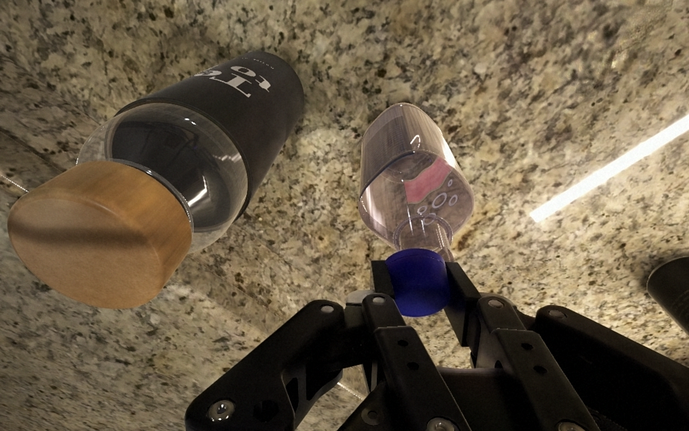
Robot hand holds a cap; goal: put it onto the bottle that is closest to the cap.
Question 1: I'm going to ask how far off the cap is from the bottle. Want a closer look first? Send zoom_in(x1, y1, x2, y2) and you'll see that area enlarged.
zoom_in(360, 180, 500, 320)
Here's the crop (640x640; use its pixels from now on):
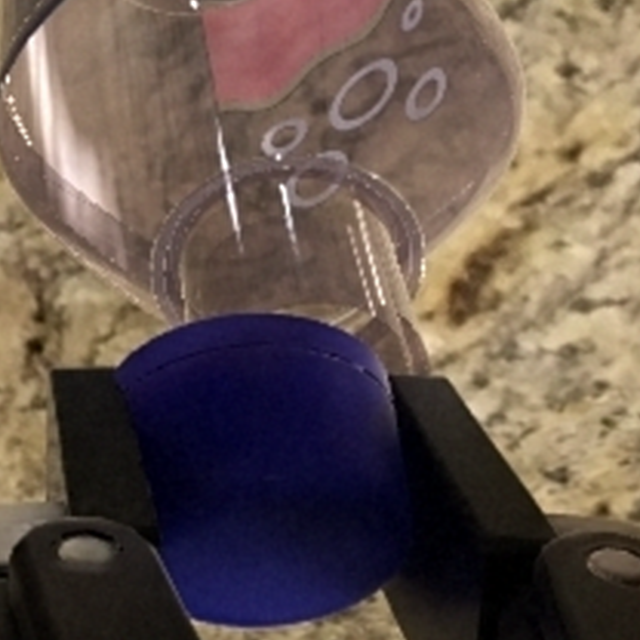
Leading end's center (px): [243, 400]
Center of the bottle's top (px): [311, 382]
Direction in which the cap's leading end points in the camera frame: [0.03, -0.71, 0.70]
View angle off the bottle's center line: 41 degrees
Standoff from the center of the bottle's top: 5.3 mm
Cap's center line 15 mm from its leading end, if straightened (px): [259, 501]
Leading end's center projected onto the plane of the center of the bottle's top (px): [237, 367]
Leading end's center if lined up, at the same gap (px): [318, 415]

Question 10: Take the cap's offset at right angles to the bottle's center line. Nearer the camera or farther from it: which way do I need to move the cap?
Farther from it.

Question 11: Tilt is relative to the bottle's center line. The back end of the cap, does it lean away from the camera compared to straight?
Yes

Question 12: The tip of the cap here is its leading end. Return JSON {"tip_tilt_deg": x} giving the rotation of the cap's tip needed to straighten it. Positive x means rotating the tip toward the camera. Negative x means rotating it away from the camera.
{"tip_tilt_deg": -13}
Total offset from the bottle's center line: 8.3 mm
